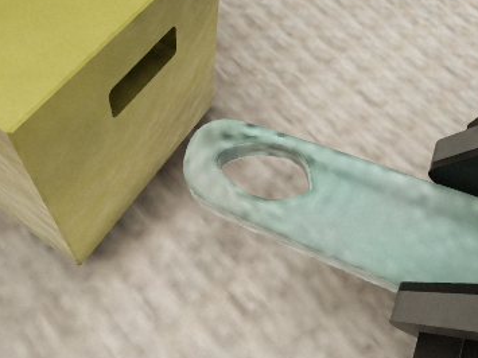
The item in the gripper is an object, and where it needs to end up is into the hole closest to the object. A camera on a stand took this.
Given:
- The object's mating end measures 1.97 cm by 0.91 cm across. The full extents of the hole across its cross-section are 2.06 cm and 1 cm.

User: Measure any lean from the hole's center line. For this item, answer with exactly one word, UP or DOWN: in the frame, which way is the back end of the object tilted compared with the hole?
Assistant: UP

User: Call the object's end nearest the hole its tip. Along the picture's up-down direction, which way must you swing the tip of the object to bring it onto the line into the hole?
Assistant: Upward

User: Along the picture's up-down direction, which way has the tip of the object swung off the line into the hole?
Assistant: Downward

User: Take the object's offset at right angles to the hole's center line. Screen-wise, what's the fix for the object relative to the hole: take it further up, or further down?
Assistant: Take it further up on the screen.

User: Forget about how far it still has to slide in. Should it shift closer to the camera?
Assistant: Yes

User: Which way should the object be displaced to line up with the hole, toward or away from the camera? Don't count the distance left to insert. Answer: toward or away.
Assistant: toward
